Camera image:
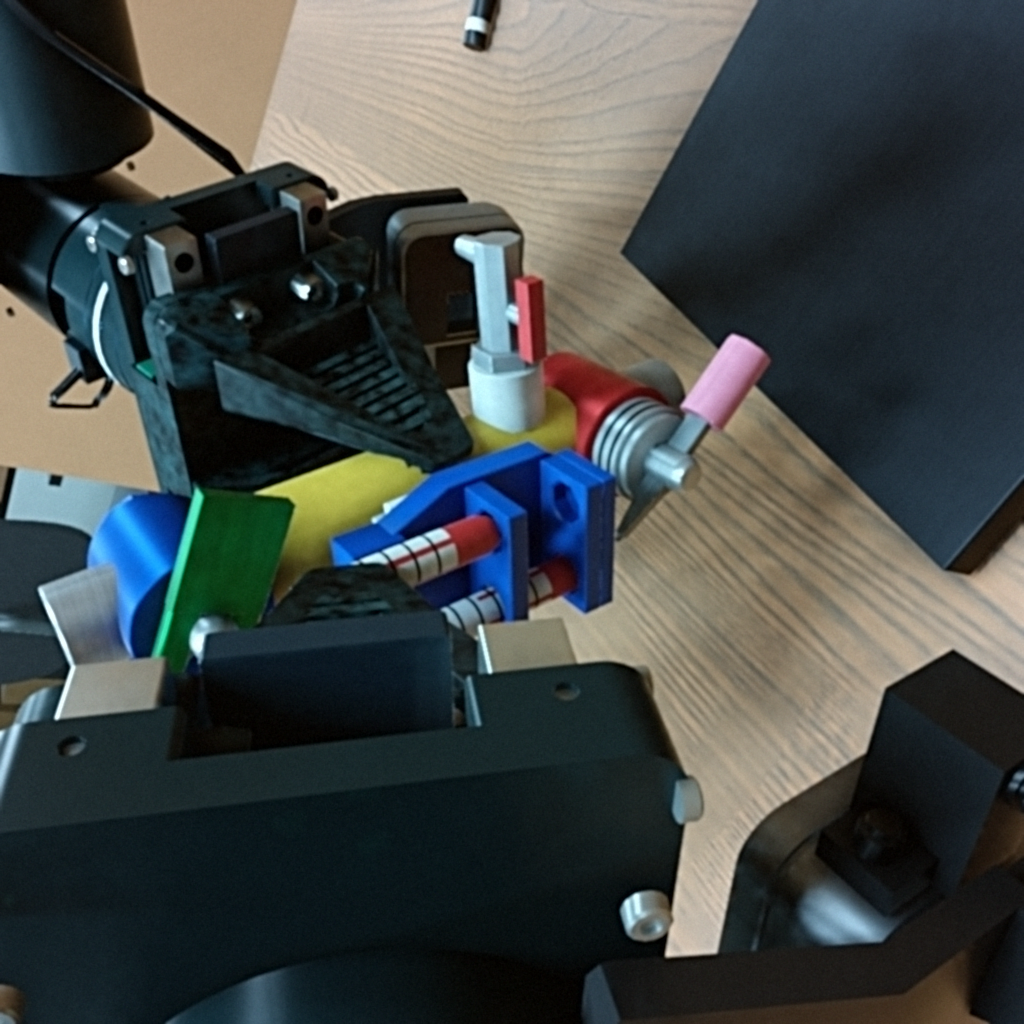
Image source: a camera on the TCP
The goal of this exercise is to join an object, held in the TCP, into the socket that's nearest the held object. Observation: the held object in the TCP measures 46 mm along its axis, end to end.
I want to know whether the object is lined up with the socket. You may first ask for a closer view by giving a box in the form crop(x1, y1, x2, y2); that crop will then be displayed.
crop(380, 440, 550, 610)
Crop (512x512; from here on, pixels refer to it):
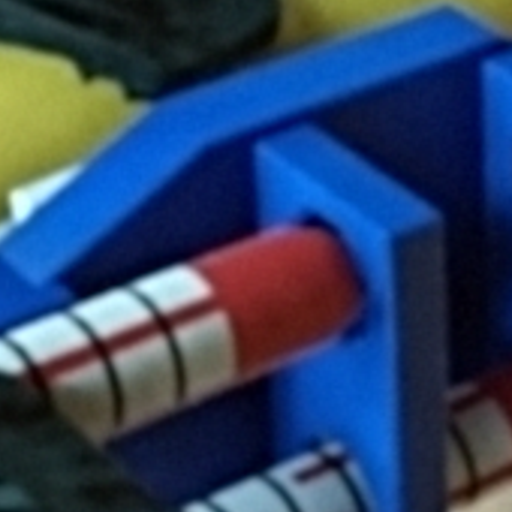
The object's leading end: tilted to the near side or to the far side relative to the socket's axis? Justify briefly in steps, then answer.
Leading end at (335, 273)
20 mm back along its center line: (100, 369)
If it were straight, that would be at (94, 371)
The difference has a component of 6.1 px to the near side
At about 5.33 px/mm, that's 6.1 / 5.33 = 1.1 mm
Its tail end leans asin(1.1 / 20) = 3° that way, so its leading end points to the far side
So: far side
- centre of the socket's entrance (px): (328, 279)
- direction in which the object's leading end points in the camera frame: [0.79, -0.32, 0.52]
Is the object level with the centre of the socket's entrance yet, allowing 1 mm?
yes
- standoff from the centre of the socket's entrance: 0.7 mm
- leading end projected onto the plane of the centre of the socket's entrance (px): (344, 270)
